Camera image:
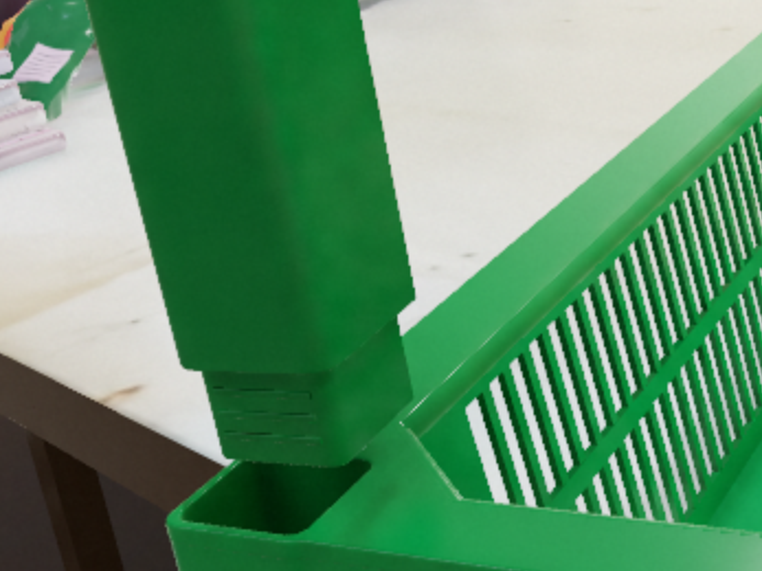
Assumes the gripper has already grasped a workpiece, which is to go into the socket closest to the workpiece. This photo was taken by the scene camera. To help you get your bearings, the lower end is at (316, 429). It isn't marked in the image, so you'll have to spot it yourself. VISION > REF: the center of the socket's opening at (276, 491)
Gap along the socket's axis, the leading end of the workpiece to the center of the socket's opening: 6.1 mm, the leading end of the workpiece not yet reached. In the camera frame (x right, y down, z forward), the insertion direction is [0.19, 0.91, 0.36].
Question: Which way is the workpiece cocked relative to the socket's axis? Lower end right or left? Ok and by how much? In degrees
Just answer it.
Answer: right, 1°
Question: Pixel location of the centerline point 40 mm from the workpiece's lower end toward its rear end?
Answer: (231, 60)
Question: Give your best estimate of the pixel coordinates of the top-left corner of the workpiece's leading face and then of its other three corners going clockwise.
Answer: (217, 459), (293, 395), (414, 400), (343, 469)
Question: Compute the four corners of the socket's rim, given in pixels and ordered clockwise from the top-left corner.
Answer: (173, 519), (257, 450), (377, 462), (299, 537)
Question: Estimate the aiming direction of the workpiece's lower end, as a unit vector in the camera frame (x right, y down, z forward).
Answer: [0.21, 0.91, 0.35]
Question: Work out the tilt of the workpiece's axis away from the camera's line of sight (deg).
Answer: 66°
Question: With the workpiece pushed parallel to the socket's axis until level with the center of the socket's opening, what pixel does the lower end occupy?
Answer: (327, 480)
